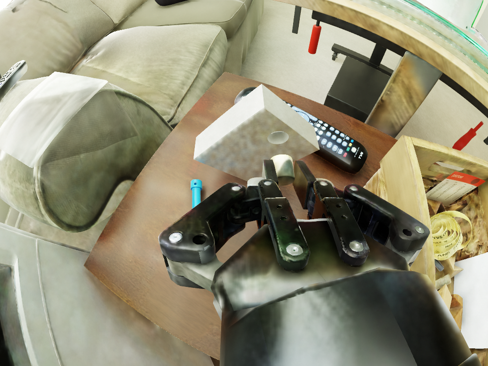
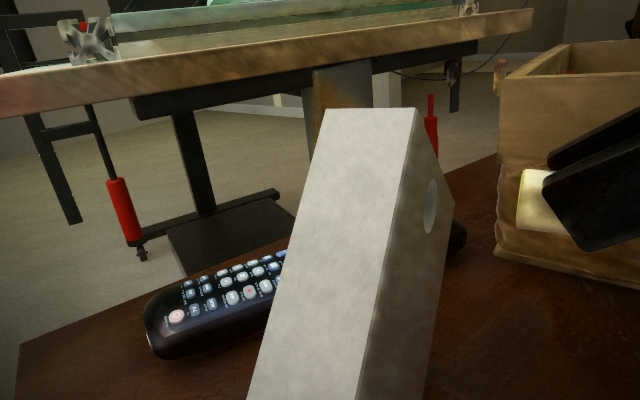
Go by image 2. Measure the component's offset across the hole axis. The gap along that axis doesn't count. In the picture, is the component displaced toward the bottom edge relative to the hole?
No

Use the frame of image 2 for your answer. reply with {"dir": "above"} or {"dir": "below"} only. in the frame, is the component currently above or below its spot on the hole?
{"dir": "above"}

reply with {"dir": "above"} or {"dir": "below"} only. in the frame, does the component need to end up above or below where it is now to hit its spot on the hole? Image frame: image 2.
{"dir": "below"}

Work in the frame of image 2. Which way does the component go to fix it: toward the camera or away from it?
Away from the camera, 3.9 mm.

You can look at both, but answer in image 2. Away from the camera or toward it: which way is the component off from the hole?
toward
